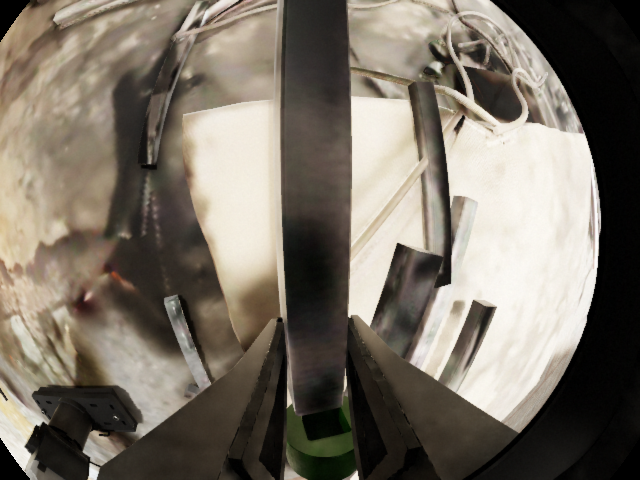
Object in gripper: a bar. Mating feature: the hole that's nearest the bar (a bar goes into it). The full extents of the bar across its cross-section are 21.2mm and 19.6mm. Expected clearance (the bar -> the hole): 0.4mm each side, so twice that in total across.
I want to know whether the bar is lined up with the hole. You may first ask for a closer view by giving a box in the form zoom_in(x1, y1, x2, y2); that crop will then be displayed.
zoom_in(150, 190, 440, 480)
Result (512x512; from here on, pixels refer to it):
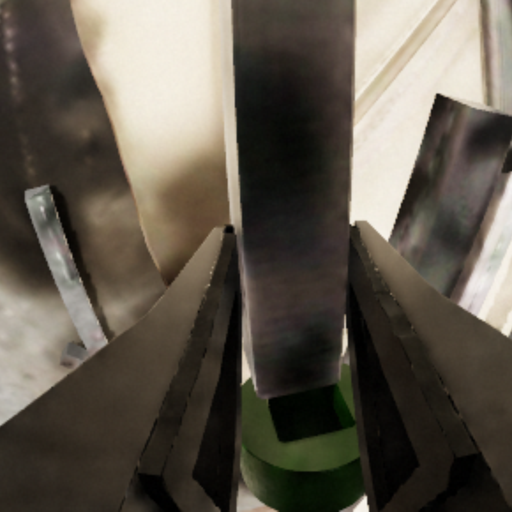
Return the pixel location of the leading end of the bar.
(290, 364)
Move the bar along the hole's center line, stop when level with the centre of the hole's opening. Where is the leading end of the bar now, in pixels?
(292, 410)
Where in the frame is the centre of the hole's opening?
(308, 409)
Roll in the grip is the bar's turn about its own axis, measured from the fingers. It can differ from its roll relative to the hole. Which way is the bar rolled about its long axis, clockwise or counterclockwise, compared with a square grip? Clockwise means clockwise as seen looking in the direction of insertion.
counterclockwise
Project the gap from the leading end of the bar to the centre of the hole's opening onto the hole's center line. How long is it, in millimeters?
21 mm
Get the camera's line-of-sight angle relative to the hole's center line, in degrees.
37
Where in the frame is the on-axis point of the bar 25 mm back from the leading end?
(288, 294)
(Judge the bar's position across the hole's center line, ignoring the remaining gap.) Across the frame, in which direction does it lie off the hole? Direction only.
left
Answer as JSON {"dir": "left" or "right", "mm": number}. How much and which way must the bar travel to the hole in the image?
{"dir": "right", "mm": 5}
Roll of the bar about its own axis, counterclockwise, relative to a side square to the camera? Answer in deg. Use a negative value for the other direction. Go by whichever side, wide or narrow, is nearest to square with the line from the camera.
14
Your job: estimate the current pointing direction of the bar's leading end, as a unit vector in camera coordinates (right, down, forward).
[0.01, 0.97, 0.24]
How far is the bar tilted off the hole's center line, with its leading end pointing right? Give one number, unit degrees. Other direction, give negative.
0
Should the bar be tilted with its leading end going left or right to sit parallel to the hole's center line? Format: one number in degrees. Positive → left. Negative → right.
0
